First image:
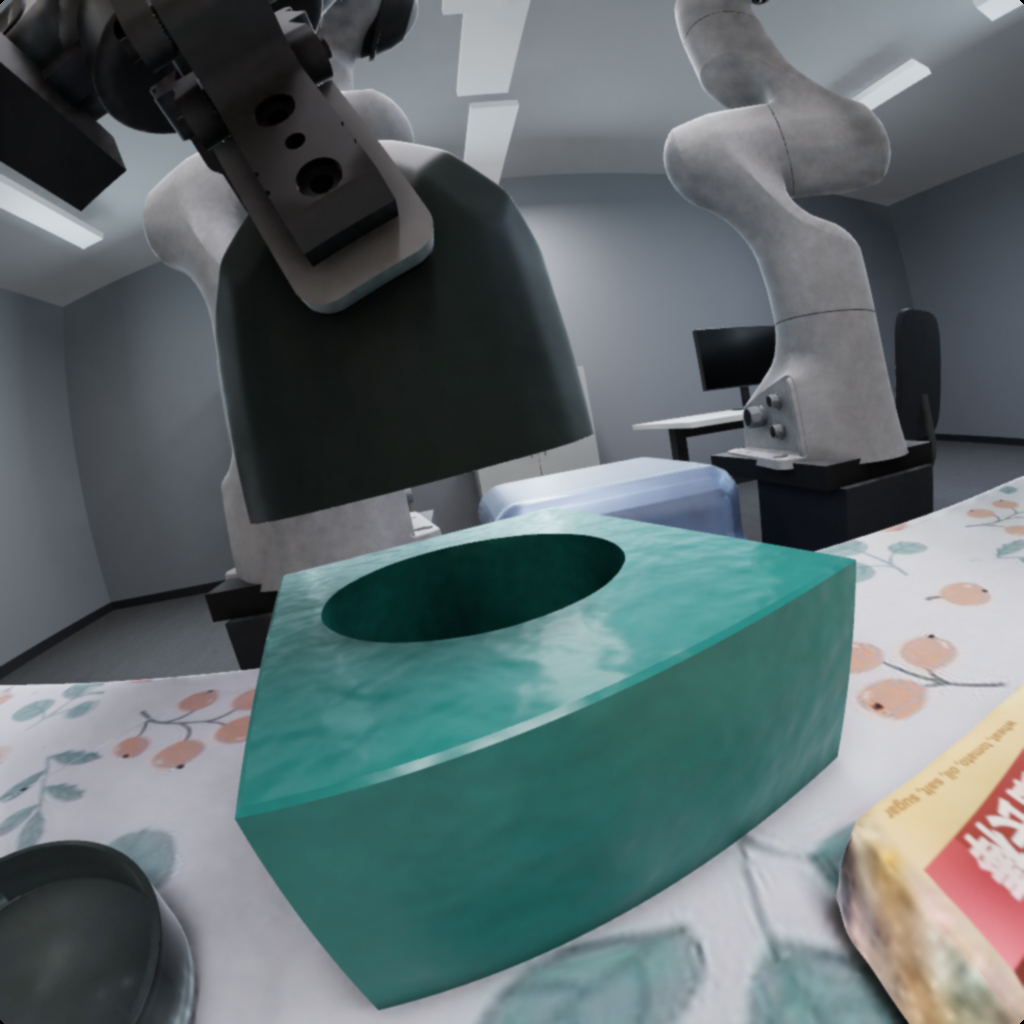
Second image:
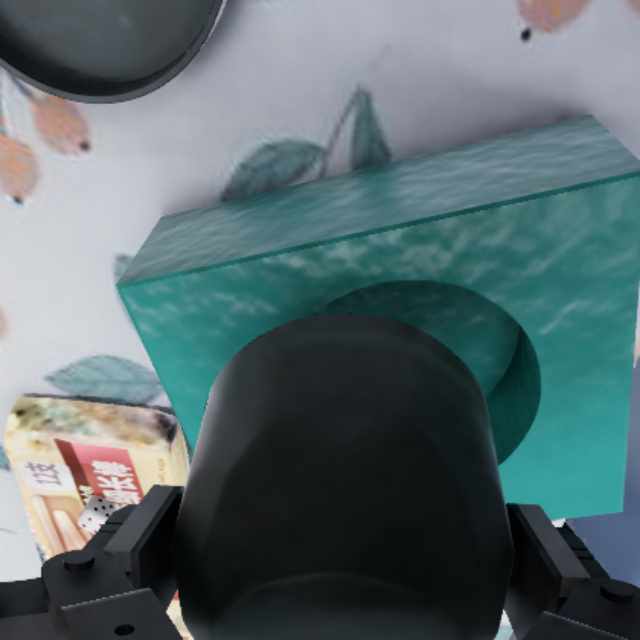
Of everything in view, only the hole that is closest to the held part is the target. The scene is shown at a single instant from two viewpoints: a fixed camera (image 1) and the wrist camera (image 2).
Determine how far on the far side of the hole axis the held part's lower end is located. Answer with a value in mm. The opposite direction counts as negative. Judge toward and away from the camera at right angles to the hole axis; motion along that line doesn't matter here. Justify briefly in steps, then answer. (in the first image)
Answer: The first image: leading end at [421, 473], hole at [470, 575]
The second image: leading end at [344, 446], hole at [404, 403]
Let g be the gap along the axis, d the offset away from the first image's camera, and s the offset to the right in the first image
s ≈ -6.7 mm
In the first image it looks 24.1 mm out along the axis: 0.96 g + 0.27 d + 0.01 s = 24.1
In the second image it looks -16.6 mm across the axis (right is positive): 0.99 d - 0.14 s = -16.6
Solving: g = 30.2 mm, d = -17.7 mm
So: -17.7
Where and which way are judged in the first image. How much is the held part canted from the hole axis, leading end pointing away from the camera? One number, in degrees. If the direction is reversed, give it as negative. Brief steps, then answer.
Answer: If it were straight, the held part would be seen about 87° from end-on
It's seen about 88° from end-on
Its tail end leans 88 - 87 = 1° farther from the camera, so its leading end points closer to the camera
So: -1
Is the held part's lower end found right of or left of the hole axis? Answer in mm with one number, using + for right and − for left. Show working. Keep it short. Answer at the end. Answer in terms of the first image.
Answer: Leading end at [421, 473], hole at [470, 575]
Gap along the axis ≈ 30.2 mm
Pushed straight in, it lands at [448, 601]
Its miss has a component of 27.1 px left
Scale that way ≈ 4.01 px/mm
Offset = 27.1 / 4.01 = 6.8 mm
So: -6.8
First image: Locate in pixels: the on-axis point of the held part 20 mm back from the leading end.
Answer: [399, 385]
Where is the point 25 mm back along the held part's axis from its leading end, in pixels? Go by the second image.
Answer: [342, 507]
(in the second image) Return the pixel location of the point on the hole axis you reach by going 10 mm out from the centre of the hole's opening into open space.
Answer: [405, 423]
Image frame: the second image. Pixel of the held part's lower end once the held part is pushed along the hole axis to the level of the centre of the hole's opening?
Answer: [347, 383]
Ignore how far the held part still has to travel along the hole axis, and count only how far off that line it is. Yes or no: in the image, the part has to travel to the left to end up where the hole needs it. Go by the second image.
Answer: No
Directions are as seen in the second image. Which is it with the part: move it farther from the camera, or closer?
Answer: Move it farther from the camera, 7.9 mm.
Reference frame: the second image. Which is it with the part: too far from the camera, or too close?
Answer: Too close to the camera, 7.9 mm.
